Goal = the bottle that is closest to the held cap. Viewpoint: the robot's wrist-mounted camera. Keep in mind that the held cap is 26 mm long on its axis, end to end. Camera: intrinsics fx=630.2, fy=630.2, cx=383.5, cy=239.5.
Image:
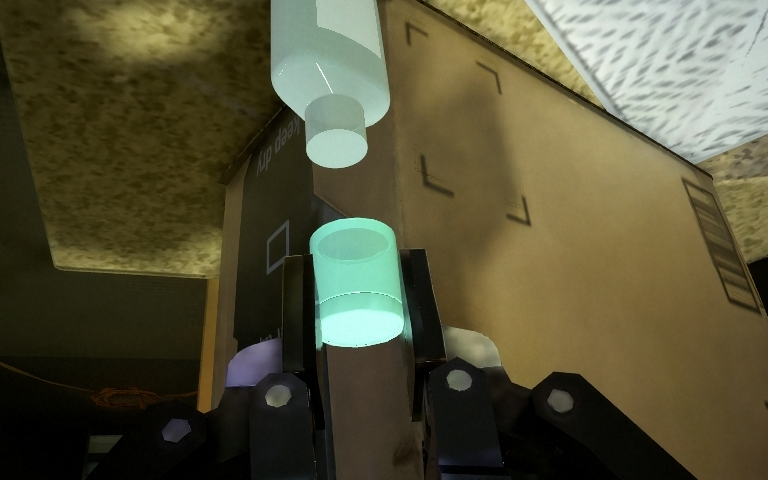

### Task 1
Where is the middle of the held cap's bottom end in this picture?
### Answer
[352, 240]

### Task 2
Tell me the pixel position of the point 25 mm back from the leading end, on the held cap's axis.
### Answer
[359, 328]

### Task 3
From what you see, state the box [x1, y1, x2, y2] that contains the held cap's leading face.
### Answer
[309, 216, 395, 261]

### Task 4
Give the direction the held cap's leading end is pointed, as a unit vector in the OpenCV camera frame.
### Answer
[-0.09, -0.85, 0.51]

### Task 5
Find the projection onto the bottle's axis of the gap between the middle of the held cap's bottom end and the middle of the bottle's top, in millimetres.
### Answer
30.4 mm

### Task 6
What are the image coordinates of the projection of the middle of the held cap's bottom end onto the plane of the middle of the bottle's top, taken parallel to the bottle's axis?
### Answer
[345, 149]

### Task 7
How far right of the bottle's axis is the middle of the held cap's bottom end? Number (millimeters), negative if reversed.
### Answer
+2.3

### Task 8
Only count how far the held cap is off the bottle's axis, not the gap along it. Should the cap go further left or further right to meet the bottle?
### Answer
left
